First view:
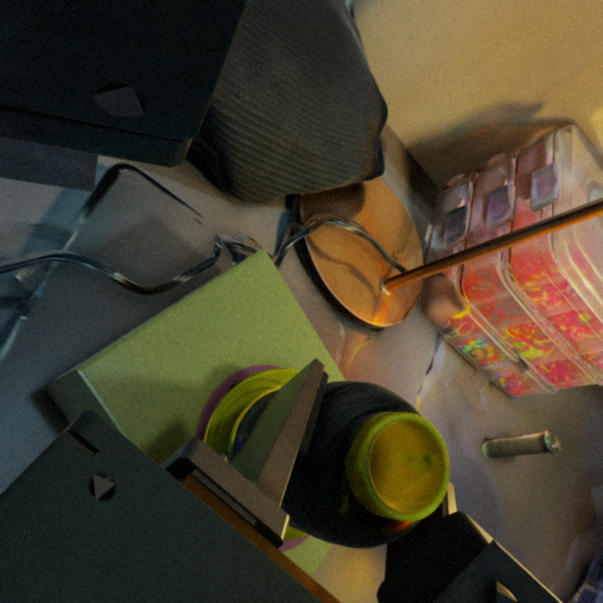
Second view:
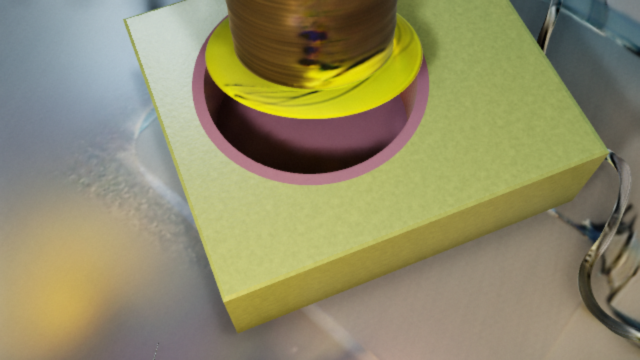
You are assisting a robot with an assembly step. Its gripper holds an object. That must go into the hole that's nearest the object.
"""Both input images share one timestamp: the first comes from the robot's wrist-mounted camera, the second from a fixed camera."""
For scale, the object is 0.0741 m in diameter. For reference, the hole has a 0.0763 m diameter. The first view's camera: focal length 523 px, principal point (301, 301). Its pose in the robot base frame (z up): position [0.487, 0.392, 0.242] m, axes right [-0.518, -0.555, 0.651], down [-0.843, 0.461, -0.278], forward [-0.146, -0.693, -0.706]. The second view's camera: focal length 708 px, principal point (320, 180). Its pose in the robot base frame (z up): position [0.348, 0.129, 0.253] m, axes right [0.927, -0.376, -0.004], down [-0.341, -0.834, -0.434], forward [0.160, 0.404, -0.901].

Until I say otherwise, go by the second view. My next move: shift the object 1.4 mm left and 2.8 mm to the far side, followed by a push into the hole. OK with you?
Not yet. That move goes the wrong way. Swing the object's tail end 19.4° to the near side, pivoting on its leading end. Shift the object 1.4 mm left and 2.8 mm to the near side. Then slide it straight in.
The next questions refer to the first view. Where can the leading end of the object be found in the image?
(285, 451)
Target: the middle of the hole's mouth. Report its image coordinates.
(273, 454)
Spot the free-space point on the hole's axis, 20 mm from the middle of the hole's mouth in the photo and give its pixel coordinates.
(301, 450)
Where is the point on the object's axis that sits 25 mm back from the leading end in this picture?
(306, 453)
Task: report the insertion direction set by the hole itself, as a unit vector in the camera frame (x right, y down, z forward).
[-0.65, 0.28, 0.71]
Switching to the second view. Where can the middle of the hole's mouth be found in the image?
(310, 78)
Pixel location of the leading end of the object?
(314, 50)
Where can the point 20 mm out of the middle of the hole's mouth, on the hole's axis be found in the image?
(309, 44)
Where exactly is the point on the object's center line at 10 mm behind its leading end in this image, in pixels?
(313, 25)
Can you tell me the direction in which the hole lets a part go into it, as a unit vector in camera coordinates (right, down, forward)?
[0.00, 0.43, 0.90]
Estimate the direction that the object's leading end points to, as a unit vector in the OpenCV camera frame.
[0.01, 0.71, 0.71]
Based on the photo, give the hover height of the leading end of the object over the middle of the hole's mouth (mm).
12.6
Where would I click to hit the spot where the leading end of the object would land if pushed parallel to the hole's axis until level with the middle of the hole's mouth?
(314, 71)
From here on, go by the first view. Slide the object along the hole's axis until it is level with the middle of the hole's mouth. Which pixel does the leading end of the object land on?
(268, 453)
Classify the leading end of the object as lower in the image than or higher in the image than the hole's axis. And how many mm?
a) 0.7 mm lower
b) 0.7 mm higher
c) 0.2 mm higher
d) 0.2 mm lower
b
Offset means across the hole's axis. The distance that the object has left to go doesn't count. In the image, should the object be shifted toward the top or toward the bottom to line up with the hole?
Toward the bottom
